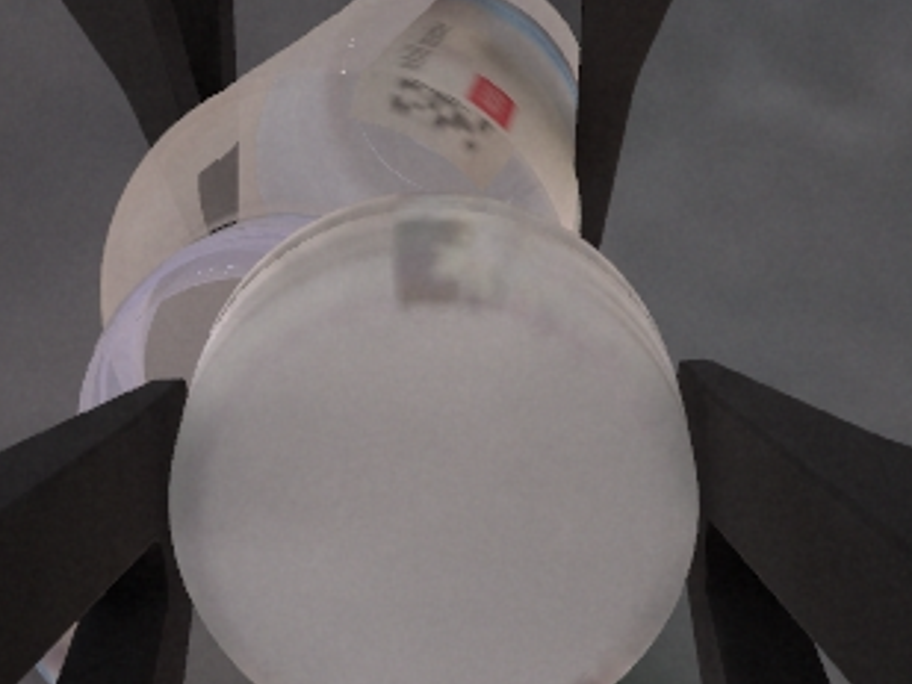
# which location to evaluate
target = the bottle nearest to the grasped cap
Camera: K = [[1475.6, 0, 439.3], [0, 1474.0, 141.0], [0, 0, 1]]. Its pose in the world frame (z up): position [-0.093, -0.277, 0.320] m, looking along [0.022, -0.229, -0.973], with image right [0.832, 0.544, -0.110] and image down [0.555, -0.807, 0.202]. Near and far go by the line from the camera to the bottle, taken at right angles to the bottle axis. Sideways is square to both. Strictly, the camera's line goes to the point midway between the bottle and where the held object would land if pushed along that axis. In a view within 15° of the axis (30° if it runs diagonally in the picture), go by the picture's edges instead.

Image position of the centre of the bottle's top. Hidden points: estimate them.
(256, 443)

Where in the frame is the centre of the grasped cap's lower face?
(435, 420)

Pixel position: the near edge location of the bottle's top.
(325, 280)

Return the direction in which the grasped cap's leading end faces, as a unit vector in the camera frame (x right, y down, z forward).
[0.01, -0.20, 0.98]

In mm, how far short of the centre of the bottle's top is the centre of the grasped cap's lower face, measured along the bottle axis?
6.2 mm

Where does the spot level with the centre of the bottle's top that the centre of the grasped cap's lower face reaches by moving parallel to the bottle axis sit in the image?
(443, 394)

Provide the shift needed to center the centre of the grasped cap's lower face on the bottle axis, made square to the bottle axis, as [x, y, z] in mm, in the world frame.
[-11.6, -14.3, 0.0]

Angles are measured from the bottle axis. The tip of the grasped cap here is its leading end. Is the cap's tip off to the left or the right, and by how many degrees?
The left, 5°

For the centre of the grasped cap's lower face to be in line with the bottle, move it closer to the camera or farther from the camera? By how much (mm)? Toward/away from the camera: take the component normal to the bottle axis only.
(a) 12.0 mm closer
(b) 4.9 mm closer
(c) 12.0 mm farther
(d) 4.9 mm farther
c

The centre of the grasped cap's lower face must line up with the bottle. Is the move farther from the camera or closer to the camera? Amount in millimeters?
Farther, 12.0 mm

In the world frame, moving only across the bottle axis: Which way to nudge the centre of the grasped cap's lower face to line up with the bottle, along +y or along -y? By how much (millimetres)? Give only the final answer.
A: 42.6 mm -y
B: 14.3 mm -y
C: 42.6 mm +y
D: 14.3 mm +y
B

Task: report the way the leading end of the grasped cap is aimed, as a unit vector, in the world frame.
[-0.08, -0.06, -0.99]

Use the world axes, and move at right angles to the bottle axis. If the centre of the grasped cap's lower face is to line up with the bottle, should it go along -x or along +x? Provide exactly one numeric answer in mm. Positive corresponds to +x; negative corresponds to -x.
-11.6

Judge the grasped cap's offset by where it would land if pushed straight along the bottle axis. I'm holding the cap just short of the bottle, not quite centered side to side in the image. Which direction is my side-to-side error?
Rightward.

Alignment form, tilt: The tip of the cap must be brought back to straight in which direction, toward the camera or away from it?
The tip must be brought back 3° toward the camera.

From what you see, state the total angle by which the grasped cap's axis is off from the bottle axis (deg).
6°

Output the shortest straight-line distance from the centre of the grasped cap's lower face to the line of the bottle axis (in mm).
18.4 mm
